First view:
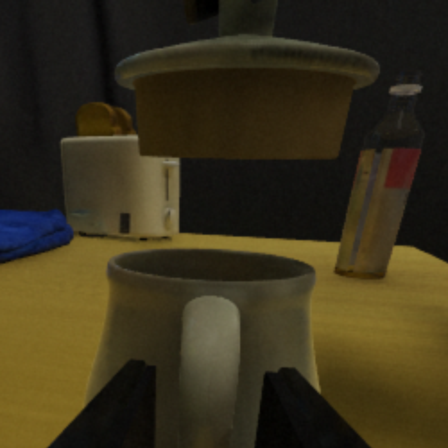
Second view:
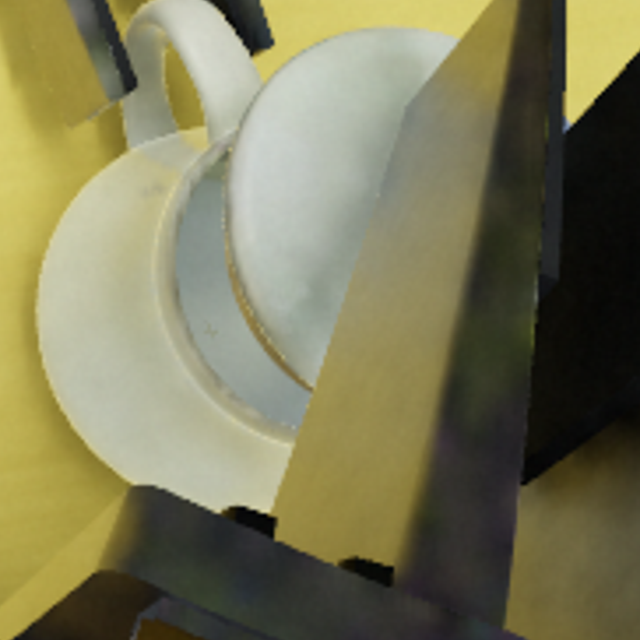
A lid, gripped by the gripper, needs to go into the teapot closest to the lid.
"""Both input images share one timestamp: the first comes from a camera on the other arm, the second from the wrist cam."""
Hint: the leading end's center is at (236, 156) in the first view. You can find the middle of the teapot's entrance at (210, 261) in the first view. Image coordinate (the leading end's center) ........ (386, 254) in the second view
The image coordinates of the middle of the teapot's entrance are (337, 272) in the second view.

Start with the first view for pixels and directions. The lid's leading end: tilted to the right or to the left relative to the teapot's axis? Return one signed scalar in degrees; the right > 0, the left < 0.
+1
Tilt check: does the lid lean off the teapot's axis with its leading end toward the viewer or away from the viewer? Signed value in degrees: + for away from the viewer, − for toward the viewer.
+4
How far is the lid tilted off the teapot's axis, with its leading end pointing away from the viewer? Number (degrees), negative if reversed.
+4
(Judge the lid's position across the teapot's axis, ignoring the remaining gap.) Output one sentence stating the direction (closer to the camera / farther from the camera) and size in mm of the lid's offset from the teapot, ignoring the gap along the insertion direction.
The lid is 1 mm farther from the camera.
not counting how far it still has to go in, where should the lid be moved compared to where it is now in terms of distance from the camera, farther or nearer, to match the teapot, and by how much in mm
nearer, 1 mm
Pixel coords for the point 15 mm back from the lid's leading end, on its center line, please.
(241, 83)
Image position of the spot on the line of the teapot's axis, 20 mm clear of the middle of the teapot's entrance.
(215, 184)
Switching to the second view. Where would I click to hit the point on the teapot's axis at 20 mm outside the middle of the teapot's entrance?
(390, 247)
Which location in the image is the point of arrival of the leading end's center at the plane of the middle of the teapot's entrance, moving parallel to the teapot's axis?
(316, 287)
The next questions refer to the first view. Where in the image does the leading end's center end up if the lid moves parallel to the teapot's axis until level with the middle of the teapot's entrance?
(227, 262)
